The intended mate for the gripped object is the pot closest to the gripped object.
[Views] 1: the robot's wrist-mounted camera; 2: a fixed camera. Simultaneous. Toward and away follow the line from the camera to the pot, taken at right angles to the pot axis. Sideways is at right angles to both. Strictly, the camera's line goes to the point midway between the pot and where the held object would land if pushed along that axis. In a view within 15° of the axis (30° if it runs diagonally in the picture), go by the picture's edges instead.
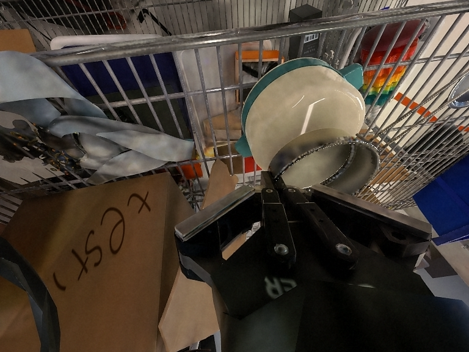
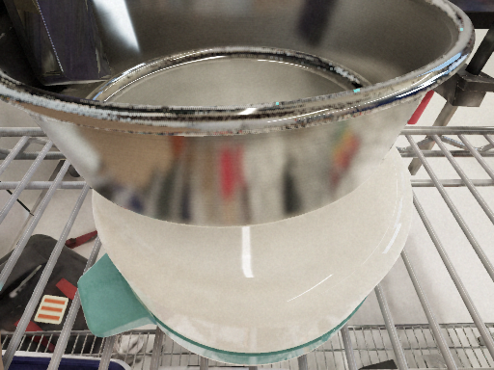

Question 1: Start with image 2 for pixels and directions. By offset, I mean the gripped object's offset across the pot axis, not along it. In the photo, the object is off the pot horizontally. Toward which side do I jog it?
The right side
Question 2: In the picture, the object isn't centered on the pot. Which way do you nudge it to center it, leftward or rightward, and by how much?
Rightward, 7.1 mm
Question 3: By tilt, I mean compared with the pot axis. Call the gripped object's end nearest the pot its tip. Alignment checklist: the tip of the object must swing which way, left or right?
left
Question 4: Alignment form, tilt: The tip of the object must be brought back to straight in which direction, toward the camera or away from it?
The tip must be brought back 5° away from the camera.
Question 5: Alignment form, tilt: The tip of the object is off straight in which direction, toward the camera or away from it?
The tip is off straight by 5° toward the camera.
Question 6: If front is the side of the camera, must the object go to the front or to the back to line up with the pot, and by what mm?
To the back, 6.5 mm.
